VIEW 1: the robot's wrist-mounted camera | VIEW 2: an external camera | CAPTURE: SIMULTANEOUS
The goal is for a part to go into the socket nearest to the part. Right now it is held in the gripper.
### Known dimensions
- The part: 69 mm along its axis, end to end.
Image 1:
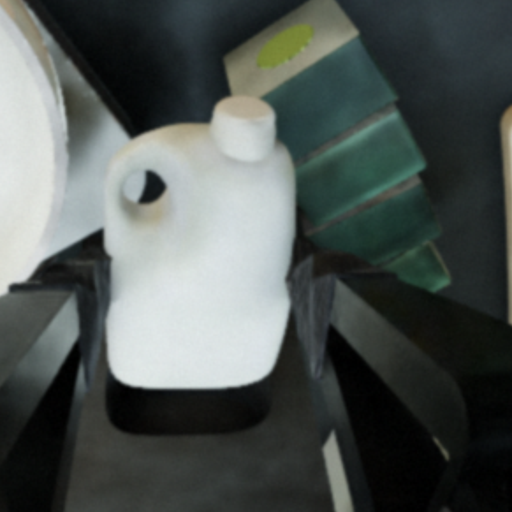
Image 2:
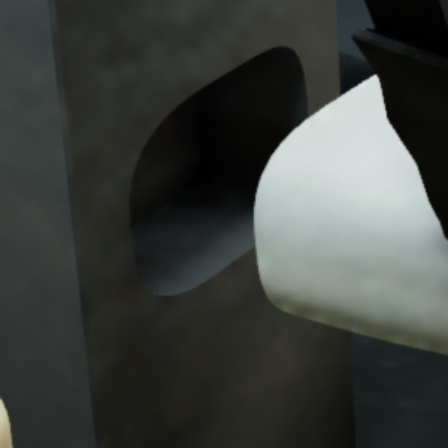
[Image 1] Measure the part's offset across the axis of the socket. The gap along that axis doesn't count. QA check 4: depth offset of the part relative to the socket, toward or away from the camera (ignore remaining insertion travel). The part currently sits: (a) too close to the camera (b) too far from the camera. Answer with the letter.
a
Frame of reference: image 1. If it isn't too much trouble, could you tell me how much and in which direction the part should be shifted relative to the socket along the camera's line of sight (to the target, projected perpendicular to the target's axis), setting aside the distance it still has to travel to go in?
1.8 mm away from the camera
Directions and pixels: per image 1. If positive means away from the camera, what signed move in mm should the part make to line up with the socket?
+1.8 mm
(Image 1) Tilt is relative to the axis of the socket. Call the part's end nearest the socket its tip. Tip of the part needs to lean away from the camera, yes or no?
No
